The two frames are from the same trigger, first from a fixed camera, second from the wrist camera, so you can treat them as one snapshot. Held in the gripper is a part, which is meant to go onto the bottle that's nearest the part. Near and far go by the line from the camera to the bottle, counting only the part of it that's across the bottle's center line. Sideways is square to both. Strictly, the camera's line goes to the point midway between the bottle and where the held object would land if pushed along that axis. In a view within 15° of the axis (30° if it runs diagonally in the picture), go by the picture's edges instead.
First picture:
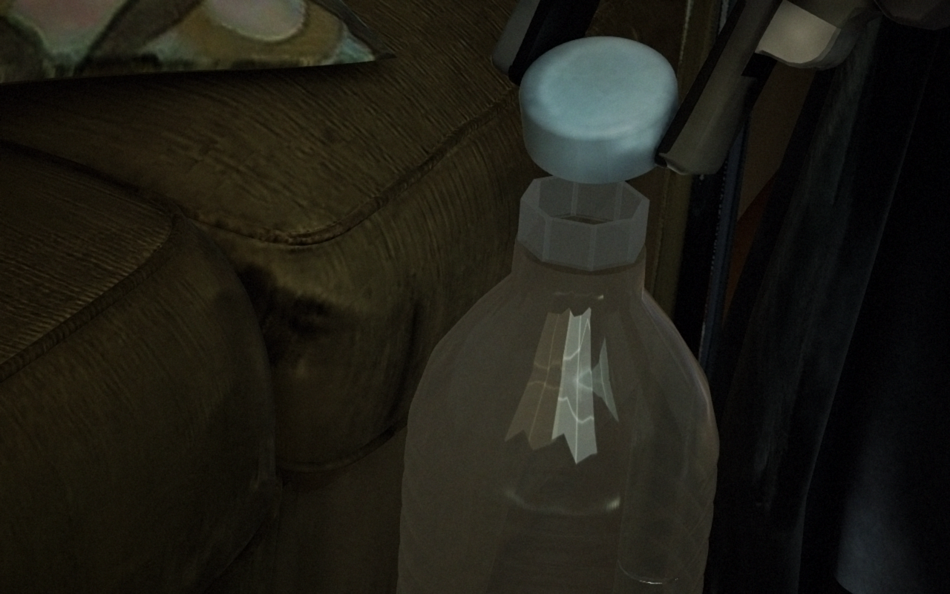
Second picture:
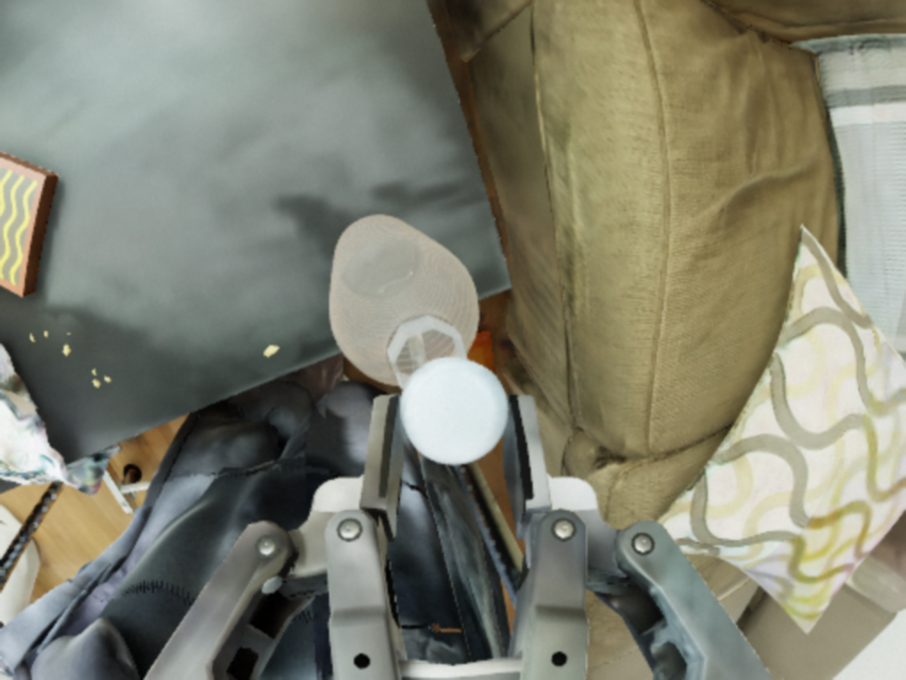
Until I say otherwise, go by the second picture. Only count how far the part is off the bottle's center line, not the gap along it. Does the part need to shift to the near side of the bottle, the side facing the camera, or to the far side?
near
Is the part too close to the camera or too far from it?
Too far
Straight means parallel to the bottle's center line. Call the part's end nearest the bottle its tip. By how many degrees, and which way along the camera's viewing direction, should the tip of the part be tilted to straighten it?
18° toward the camera
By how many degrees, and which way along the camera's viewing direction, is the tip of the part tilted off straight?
18° away from the camera
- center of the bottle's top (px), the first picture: (585, 198)
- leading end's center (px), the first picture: (601, 133)
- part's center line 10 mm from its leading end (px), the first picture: (598, 93)
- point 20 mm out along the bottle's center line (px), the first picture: (596, 101)
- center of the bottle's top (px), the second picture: (430, 362)
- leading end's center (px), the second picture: (448, 406)
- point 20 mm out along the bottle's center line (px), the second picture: (444, 392)
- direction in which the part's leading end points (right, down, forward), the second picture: [-0.22, -0.03, 0.97]
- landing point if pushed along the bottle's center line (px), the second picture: (442, 393)
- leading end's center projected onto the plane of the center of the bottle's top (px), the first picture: (596, 174)
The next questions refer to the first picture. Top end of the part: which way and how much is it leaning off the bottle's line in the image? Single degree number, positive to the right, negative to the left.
-9°
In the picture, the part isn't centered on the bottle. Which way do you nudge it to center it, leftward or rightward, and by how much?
Leftward, 1.6 mm
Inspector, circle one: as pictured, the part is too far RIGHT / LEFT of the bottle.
Right
